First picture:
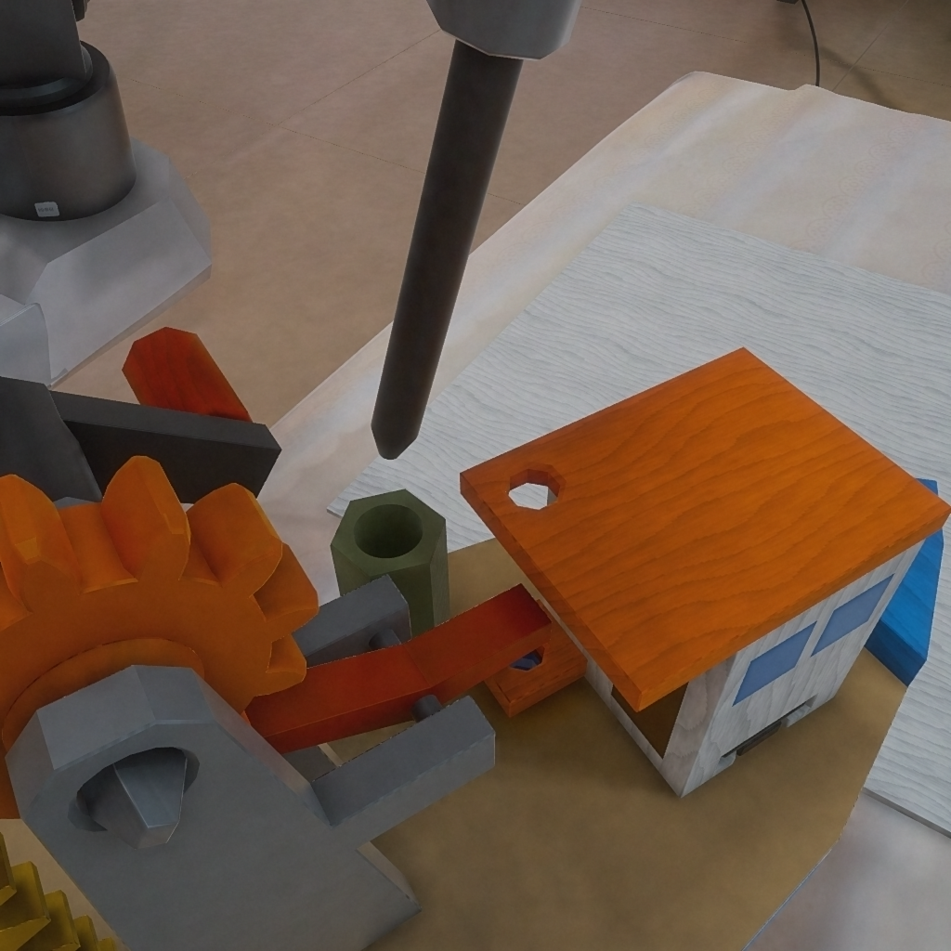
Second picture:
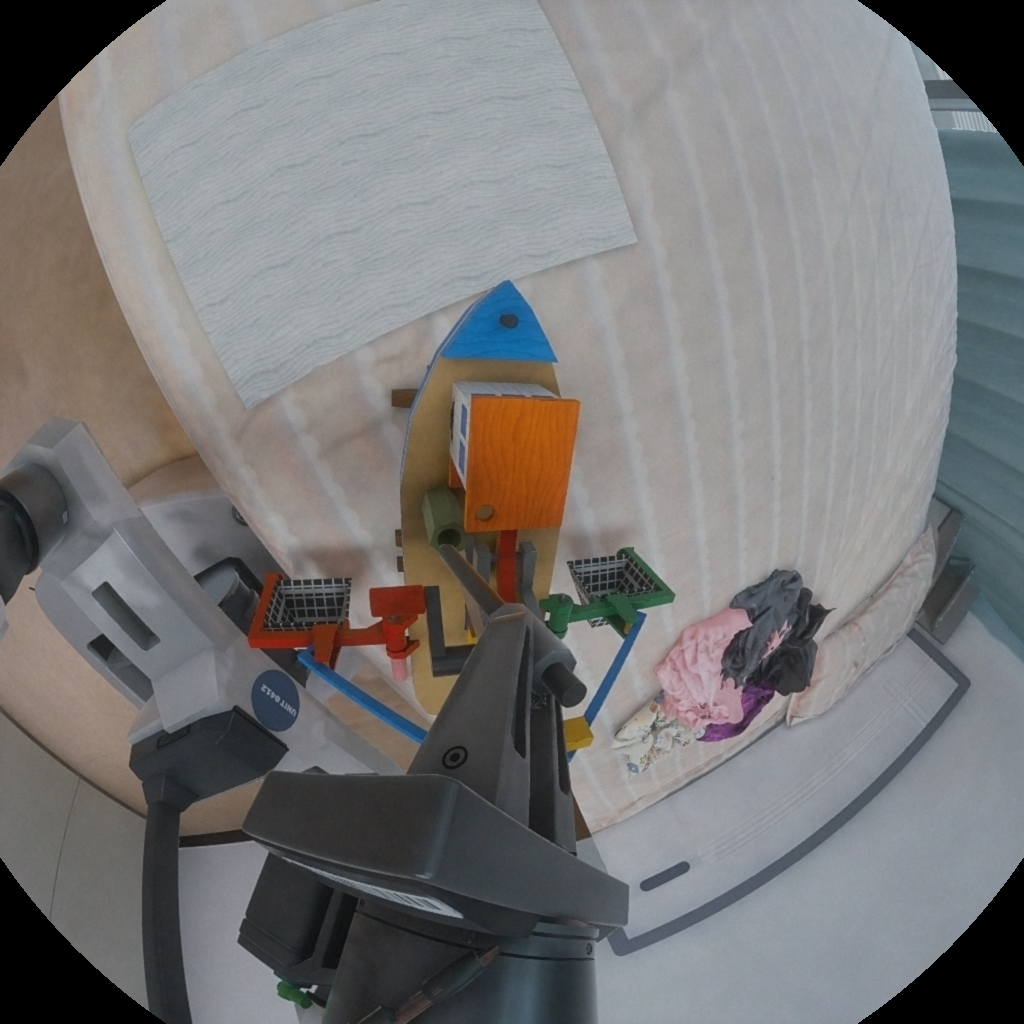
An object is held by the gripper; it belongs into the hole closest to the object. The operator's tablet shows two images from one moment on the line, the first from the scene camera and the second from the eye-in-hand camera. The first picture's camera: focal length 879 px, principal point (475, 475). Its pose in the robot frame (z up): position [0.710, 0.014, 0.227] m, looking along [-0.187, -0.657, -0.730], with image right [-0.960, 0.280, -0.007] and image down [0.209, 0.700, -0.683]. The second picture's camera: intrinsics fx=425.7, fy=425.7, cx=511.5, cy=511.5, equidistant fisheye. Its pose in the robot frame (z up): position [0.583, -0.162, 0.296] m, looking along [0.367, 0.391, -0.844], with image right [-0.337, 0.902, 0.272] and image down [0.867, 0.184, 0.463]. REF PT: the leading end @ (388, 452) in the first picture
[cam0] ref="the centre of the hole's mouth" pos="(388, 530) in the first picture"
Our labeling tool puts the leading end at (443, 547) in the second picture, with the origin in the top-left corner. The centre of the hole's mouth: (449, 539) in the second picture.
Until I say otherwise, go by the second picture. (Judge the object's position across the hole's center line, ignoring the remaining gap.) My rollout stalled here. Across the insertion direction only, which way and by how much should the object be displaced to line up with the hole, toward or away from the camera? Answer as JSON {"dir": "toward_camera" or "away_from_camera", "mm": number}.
{"dir": "away_from_camera", "mm": 5}
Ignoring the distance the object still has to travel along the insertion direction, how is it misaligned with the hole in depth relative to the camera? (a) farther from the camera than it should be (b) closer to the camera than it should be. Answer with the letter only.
b
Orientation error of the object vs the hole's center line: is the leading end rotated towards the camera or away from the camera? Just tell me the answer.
away
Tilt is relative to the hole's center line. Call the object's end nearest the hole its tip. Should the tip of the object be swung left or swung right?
It should be swung right.
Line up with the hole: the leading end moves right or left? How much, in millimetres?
right, 4 mm
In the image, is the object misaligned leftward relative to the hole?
Yes
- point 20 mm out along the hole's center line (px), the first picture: (379, 460)
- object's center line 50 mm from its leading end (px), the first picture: (444, 232)
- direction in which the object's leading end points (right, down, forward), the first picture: [-0.24, 0.64, 0.73]
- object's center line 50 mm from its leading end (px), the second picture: (477, 588)
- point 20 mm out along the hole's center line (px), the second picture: (455, 558)
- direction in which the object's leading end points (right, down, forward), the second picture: [-0.43, -0.27, 0.86]
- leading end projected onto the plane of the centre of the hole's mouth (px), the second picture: (439, 533)
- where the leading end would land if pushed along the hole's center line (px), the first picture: (394, 504)
